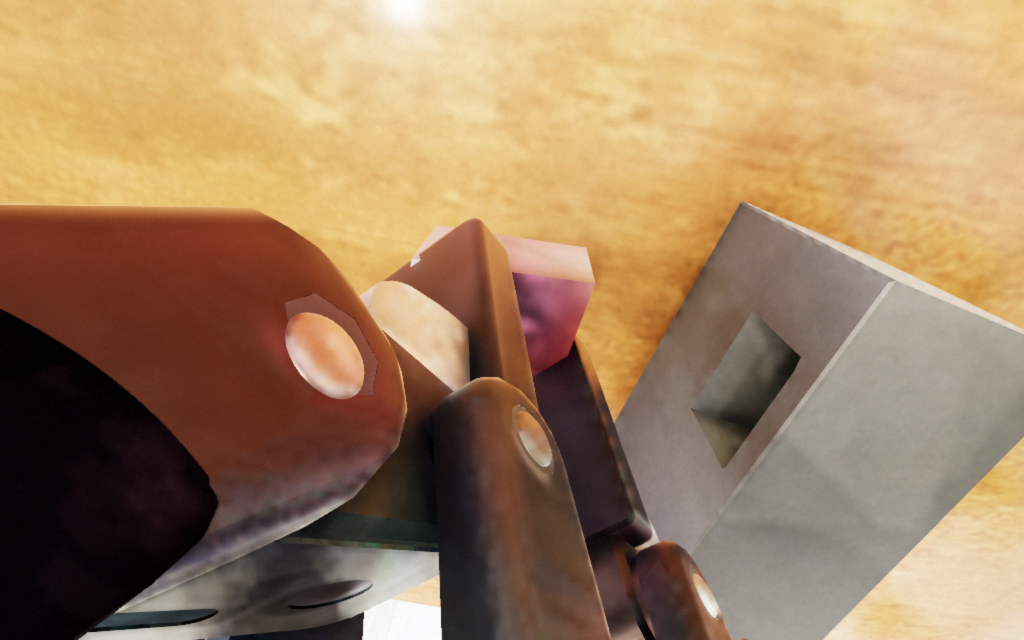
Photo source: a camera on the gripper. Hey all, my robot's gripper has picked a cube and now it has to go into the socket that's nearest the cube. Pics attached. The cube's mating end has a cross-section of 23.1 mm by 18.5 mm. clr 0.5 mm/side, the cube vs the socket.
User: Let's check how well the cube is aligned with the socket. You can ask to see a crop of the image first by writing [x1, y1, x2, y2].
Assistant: [430, 180, 850, 600]
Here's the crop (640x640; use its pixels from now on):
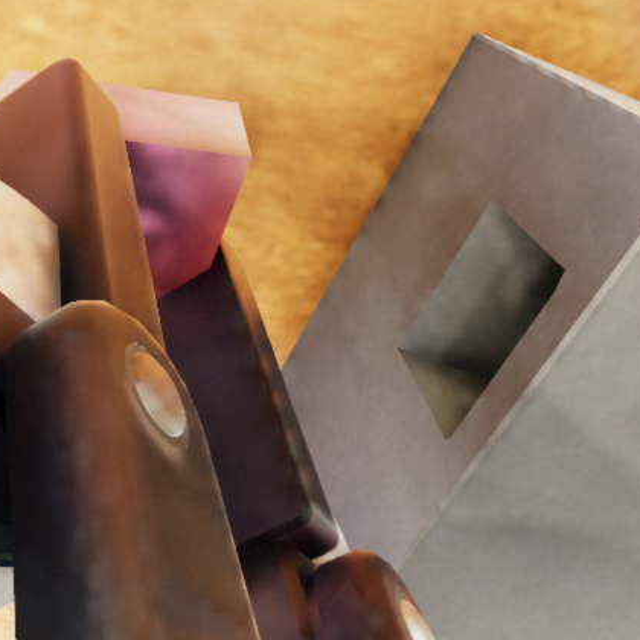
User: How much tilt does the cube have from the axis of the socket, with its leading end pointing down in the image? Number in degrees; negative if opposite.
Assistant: -4
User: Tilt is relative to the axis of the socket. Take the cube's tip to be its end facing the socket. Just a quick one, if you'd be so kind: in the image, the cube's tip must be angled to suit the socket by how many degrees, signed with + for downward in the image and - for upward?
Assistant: +4°
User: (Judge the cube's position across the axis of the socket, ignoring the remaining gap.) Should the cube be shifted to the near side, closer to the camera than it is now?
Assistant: No
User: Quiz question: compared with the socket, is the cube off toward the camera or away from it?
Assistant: Toward it
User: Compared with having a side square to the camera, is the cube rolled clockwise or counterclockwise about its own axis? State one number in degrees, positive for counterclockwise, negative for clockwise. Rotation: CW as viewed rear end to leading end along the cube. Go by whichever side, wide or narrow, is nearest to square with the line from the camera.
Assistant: -24
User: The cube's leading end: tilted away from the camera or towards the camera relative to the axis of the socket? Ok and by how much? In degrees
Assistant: Towards, 4 degrees
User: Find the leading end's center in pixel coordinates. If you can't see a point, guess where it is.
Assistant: [209, 221]
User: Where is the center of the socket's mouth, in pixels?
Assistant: [470, 315]
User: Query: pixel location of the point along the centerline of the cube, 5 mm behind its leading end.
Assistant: [167, 209]
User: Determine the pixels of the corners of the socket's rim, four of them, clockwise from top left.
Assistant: [492, 199], [568, 273], [446, 442], [397, 347]
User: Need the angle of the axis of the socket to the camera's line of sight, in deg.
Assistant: 58 degrees
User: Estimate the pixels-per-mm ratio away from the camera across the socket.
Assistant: 4.8
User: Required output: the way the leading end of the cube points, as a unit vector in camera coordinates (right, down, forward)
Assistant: [0.96, 0.27, 0.07]
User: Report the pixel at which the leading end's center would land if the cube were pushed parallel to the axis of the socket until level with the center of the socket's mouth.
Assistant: [481, 321]
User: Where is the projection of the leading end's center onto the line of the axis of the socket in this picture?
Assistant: [206, 217]
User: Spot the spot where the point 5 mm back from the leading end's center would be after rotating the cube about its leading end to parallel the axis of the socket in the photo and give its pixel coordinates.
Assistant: [169, 205]
